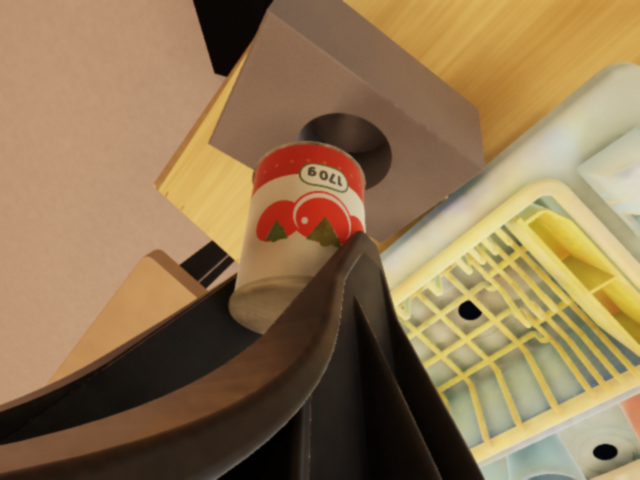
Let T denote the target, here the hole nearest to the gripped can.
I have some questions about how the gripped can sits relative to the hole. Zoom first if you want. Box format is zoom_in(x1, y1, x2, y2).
zoom_in(120, 0, 440, 320)
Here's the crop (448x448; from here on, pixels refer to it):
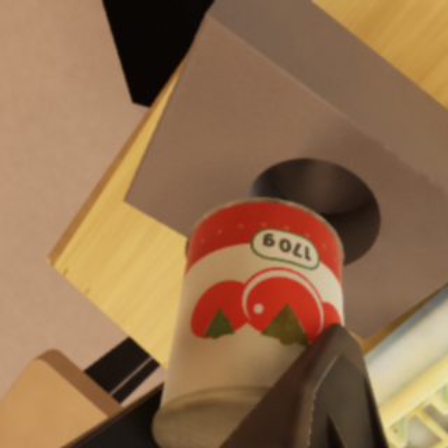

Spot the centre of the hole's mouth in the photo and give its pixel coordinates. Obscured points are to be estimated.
[311, 219]

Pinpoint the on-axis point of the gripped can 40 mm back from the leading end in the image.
[257, 376]

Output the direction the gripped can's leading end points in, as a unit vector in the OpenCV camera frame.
[0.03, -0.82, 0.57]

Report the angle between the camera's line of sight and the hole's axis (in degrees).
39°

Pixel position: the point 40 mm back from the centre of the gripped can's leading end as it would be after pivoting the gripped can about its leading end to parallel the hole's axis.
[229, 368]

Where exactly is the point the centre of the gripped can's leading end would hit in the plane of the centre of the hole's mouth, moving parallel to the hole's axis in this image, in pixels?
[286, 190]

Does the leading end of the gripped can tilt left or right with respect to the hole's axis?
left

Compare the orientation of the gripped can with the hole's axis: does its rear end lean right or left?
right

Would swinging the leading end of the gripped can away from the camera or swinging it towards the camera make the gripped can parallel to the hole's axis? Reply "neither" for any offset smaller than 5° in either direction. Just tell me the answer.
neither

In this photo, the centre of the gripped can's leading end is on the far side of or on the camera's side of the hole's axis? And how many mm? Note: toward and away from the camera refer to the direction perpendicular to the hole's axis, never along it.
camera's side, 8.7 mm

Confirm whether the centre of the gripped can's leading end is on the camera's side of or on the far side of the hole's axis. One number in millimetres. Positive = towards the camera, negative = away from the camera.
8.7

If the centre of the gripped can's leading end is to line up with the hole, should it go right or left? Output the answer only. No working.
right

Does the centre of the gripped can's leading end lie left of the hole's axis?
yes
